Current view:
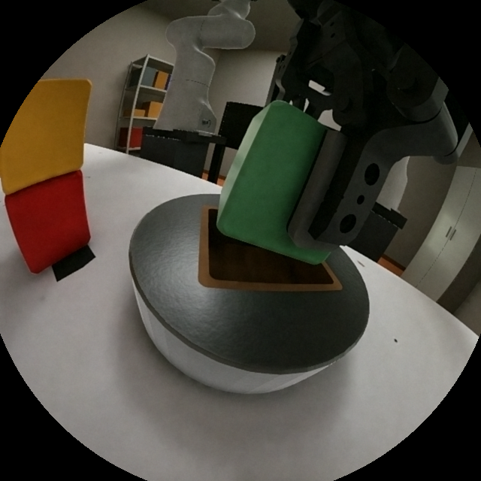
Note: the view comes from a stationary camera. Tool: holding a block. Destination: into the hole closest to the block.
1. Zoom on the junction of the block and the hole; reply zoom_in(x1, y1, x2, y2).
zoom_in(160, 60, 400, 300)
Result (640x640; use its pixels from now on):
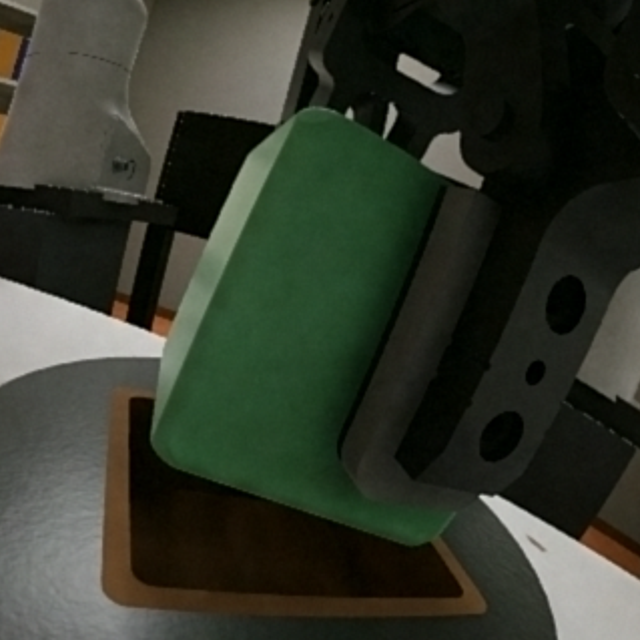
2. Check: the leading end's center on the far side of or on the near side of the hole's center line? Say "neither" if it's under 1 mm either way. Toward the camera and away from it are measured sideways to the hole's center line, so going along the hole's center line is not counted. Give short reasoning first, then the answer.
Leading end at (278, 440), hole at (282, 483)
Gap along the axis ≈ 3.7 mm
Pushed straight in, it lands at (272, 457)
Its miss has a component of 20.9 px to the far side
Scale that way ≈ 2.58 px/mm
Offset = 20.9 / 2.58 = 8.1 mm
=> far side
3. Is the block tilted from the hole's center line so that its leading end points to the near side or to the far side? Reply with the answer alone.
near side
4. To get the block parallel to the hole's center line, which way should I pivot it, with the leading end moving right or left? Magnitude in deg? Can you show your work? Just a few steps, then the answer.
Leading end at (278, 440)
30 mm back along its center line: (357, 292)
If it were straight, that would be at (335, 282)
The difference has a component of 23.7 px right
At about 6.14 px/mm, that's 23.7 / 6.14 = 3.9 mm
Its rear end leans asin(3.9 / 30) = 7° that way, so its leading end points left
=> right, 7°
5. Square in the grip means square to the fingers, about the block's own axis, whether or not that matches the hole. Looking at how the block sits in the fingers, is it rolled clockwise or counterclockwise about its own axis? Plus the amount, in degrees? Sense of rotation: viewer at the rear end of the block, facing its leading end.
clockwise, 6°
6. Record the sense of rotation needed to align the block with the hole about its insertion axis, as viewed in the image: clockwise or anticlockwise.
anticlockwise
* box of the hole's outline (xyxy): [128, 394, 469, 597]
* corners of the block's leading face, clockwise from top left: (160, 354), (346, 428), (427, 557), (145, 464)
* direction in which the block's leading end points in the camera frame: [-0.40, 0.79, 0.47]
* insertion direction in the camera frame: [-0.26, 0.81, 0.52]
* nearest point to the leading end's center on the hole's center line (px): (289, 465)
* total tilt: 8°
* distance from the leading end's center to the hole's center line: 8.8 mm
